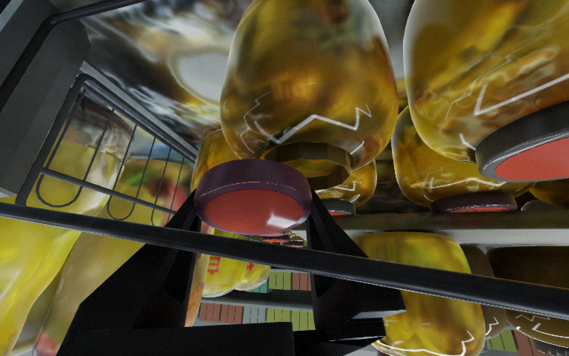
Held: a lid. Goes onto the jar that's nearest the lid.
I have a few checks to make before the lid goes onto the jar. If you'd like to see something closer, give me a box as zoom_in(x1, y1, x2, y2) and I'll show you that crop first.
zoom_in(50, 10, 390, 350)
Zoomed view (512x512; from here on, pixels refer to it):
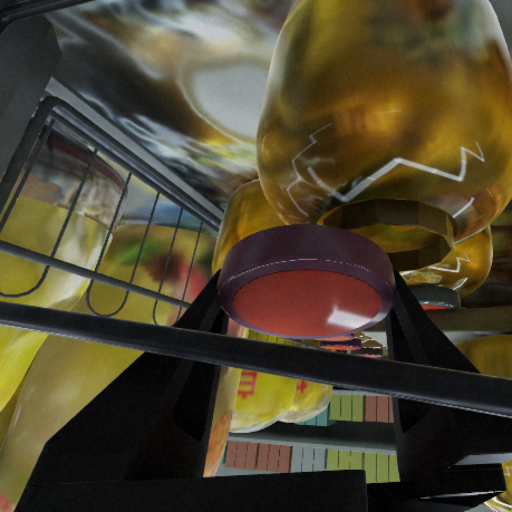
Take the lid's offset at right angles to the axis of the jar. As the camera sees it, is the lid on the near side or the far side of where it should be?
the near side
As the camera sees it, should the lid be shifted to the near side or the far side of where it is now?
the far side
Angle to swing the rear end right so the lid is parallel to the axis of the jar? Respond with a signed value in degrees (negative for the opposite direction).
-5
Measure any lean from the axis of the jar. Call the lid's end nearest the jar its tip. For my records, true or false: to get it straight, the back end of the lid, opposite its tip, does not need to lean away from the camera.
False
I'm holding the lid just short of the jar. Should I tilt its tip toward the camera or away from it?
Toward the camera.
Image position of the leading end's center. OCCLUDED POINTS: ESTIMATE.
[310, 277]
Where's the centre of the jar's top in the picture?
[386, 252]
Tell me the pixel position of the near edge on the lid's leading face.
[300, 223]
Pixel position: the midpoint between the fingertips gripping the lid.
[310, 276]
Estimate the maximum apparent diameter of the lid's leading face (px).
169 px
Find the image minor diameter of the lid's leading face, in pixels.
89 px
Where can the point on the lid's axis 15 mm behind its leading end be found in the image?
[309, 308]
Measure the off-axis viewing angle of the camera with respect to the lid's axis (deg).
59°
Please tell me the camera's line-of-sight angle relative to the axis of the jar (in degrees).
68°
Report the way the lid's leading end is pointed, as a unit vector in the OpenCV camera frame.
[-0.05, -0.81, 0.58]
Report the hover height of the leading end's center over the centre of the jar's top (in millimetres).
15.7 mm
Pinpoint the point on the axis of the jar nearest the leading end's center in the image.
[386, 284]
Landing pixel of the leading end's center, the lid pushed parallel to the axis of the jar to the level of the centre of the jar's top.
[313, 244]
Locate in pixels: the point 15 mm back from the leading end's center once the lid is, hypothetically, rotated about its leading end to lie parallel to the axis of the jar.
[307, 311]
